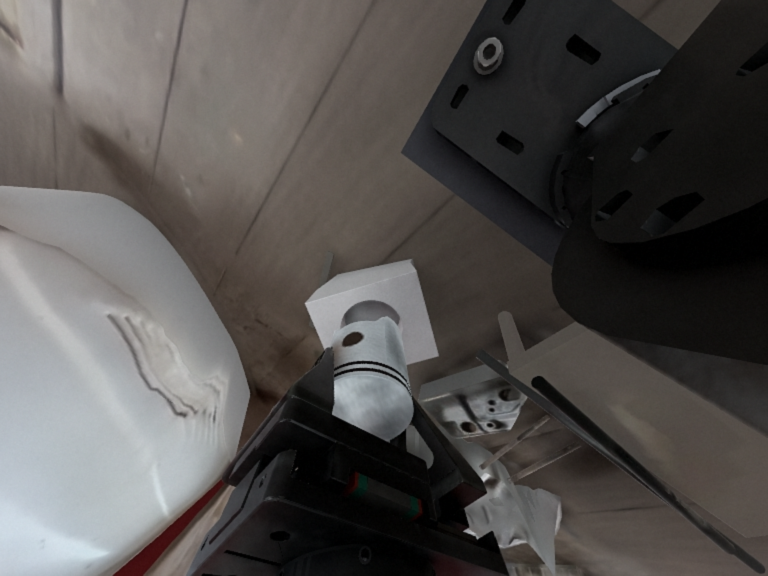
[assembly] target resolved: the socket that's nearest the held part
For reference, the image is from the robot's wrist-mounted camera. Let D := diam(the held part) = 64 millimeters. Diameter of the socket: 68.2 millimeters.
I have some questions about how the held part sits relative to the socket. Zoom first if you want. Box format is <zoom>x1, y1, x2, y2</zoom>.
<zoom>240, 220, 440, 420</zoom>
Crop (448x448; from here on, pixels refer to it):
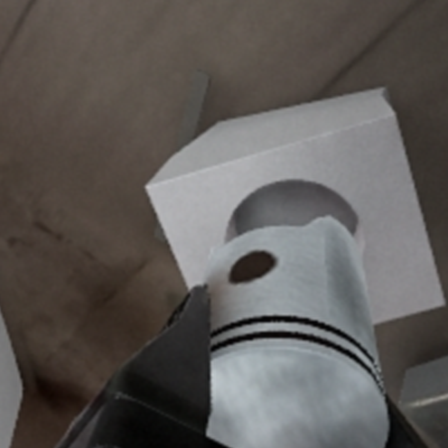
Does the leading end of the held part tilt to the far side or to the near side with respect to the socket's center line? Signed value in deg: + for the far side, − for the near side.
-8
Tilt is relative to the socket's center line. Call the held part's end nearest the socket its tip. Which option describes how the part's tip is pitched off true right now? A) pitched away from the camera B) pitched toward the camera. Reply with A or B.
B
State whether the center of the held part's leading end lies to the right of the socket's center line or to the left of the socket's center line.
left
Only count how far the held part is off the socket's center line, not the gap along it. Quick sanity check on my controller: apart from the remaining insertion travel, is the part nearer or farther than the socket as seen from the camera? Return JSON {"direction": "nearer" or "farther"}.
{"direction": "nearer"}
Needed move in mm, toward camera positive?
-7 mm
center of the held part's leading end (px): [285, 271]
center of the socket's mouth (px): [294, 245]
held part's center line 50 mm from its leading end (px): [280, 365]
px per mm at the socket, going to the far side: 1.9
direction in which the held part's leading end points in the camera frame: [-0.03, -0.41, 0.91]
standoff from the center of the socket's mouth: 37 mm
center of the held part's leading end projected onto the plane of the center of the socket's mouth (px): [289, 232]
